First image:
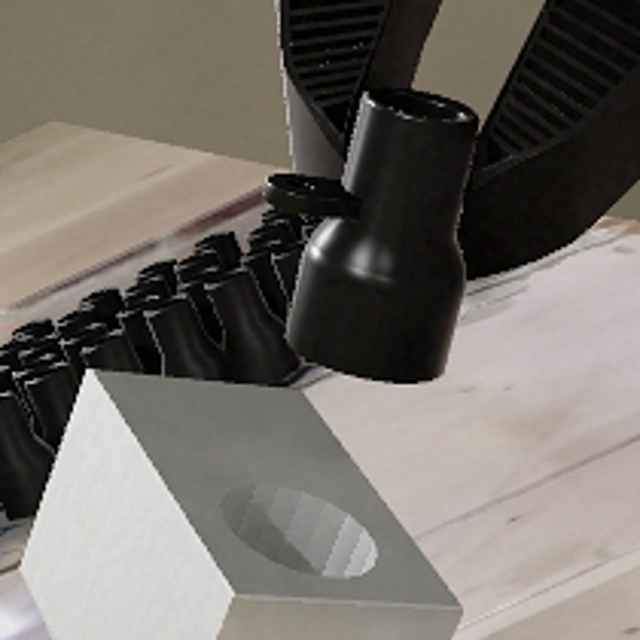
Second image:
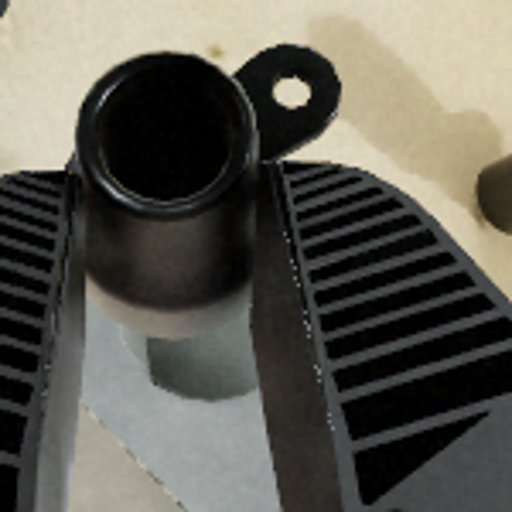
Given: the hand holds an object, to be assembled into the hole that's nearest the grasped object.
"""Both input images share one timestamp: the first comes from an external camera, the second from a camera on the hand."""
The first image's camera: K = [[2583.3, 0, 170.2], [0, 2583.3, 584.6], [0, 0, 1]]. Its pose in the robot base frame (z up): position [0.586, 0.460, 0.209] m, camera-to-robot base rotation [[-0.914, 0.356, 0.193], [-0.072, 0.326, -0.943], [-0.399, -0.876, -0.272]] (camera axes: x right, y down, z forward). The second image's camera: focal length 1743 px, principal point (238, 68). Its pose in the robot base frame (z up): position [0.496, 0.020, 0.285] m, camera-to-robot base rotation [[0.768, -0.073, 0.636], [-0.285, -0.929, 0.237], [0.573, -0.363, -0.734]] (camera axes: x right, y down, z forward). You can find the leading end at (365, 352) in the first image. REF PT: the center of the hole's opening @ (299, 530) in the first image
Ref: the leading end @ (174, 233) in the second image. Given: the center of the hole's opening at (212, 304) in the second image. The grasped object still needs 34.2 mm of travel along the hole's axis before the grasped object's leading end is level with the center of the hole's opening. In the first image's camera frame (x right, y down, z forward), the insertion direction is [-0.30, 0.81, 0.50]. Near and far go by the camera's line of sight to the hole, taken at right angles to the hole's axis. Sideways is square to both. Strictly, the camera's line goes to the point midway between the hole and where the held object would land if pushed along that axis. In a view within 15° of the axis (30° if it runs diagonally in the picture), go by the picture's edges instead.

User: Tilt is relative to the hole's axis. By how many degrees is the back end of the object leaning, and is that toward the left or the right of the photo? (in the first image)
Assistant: 8°, toward the left.
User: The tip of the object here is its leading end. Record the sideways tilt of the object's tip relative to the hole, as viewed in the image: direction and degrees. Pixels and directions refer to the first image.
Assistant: Right, 8°
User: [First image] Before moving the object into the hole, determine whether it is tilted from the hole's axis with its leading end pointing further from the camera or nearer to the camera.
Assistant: nearer
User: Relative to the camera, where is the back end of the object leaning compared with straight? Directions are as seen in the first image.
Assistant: Away from the camera
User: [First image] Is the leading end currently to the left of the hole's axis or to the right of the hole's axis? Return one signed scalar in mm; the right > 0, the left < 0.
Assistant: -0.7
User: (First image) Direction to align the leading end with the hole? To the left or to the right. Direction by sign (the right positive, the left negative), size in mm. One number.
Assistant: 0.7
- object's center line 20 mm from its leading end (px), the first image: (392, 234)
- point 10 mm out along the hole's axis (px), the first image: (319, 480)
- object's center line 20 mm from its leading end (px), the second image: (170, 189)
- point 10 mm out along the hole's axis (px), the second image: (200, 285)
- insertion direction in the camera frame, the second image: [0.15, 0.38, 0.91]
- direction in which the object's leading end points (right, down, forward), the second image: [-0.01, 0.34, 0.94]
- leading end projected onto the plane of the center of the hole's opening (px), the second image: (217, 305)
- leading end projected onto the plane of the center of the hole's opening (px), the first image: (295, 527)
